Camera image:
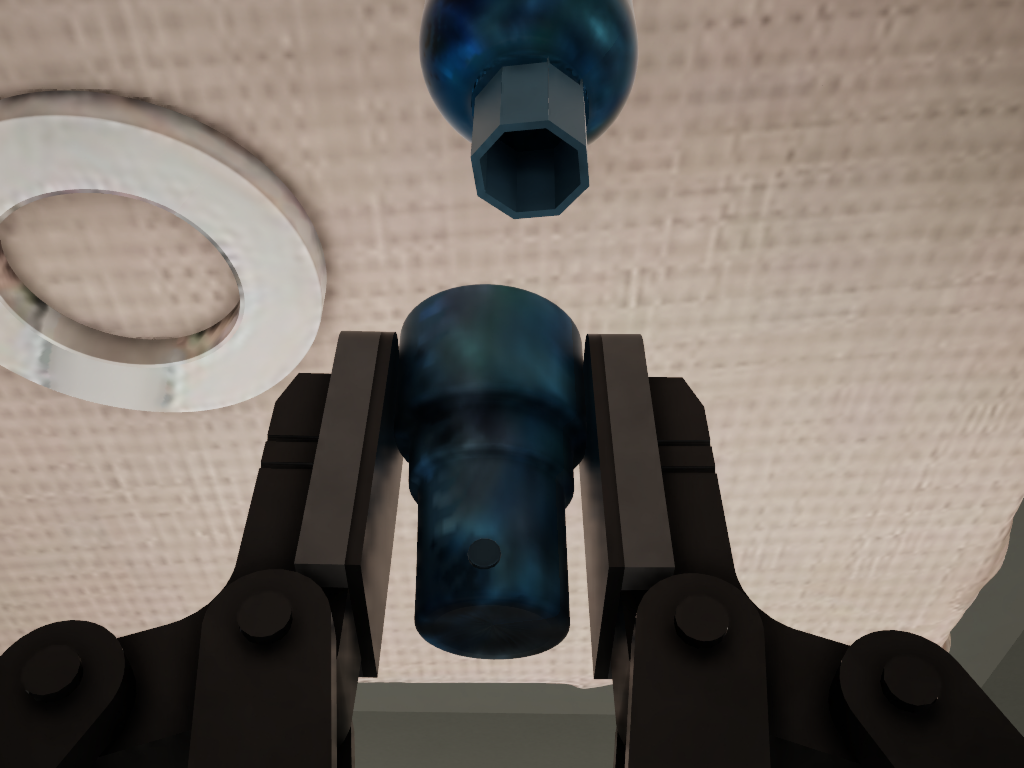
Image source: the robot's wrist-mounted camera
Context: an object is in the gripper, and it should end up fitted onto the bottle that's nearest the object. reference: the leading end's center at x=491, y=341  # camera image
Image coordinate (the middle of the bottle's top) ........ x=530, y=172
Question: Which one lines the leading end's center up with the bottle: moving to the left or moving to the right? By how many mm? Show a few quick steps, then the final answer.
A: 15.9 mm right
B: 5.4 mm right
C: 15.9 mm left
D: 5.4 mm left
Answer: Leading end at x=491, y=341, bottle at x=530, y=172
Gap along the axis ≈ 34.0 mm
Pushed straight on, it lands at x=495, y=188
Its miss has a component of 34.7 px to the left
Scale that way ≈ 6.42 px/mm
Offset = 34.7 / 6.42 = 5.4 mm
Final answer: B
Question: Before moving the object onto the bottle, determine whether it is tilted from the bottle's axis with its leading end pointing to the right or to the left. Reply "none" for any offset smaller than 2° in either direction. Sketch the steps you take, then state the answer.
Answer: Leading end at x=491, y=341
30 mm back along its center line: x=485, y=537
If it were straight, that would be at x=486, y=525
The difference has a component of 1.0 px to the left
At about 8.59 px/mm, that's 1.0 / 8.59 = 0.1 mm
Its tail end leans asin(0.1 / 30) = 0° that way
Final answer: none
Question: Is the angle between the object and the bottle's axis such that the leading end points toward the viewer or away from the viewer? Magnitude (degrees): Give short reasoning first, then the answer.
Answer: If it were straight, the object would be seen about 45° from end-on
It's seen about 50° from end-on
Its tail end leans 50 - 45 = 5° away from the viewer, so its leading end points toward the viewer
Final answer: Toward, 5°
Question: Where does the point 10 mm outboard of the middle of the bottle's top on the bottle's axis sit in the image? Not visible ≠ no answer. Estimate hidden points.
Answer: x=531, y=213
